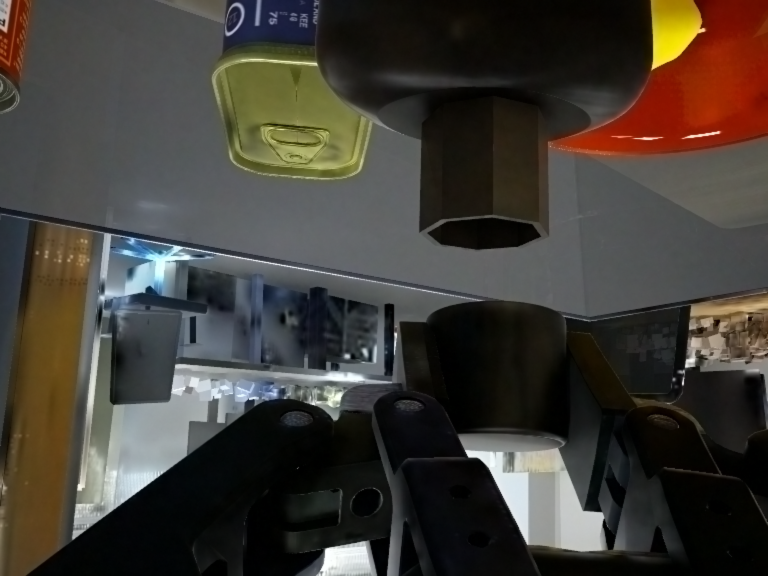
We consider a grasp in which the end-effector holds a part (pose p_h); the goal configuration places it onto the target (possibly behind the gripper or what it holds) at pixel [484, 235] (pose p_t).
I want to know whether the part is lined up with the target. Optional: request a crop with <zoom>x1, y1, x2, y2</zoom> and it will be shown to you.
<zoom>310, 110, 640, 440</zoom>
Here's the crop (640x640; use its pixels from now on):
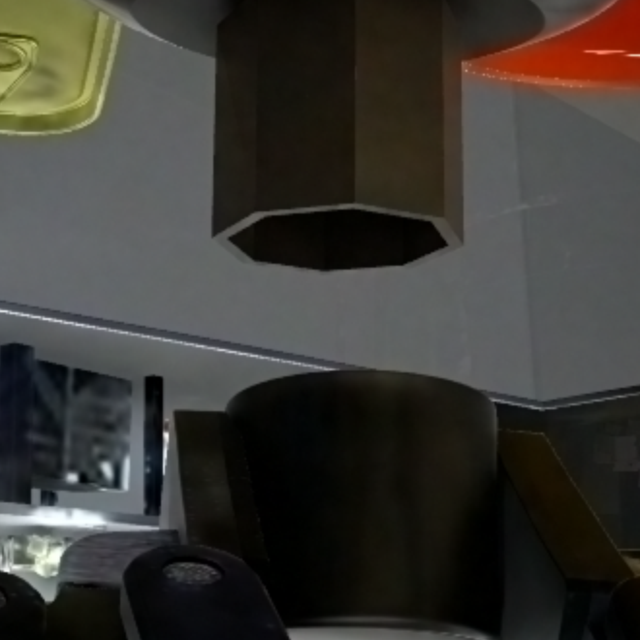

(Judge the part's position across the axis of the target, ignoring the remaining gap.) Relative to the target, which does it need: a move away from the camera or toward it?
toward

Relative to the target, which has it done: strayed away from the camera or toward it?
away

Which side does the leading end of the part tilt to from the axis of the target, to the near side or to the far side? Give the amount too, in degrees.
7° to the far side

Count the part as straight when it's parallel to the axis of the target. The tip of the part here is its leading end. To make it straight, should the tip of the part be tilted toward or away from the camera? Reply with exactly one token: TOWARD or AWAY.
TOWARD
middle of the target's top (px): (337, 242)
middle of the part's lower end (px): (358, 409)
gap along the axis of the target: 1.3 cm
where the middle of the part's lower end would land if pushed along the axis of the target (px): (358, 294)
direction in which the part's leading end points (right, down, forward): [0.05, -0.95, 0.32]
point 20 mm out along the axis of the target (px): (336, 439)
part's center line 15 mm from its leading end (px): (357, 541)
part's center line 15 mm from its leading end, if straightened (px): (358, 543)
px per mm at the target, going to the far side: 2.8
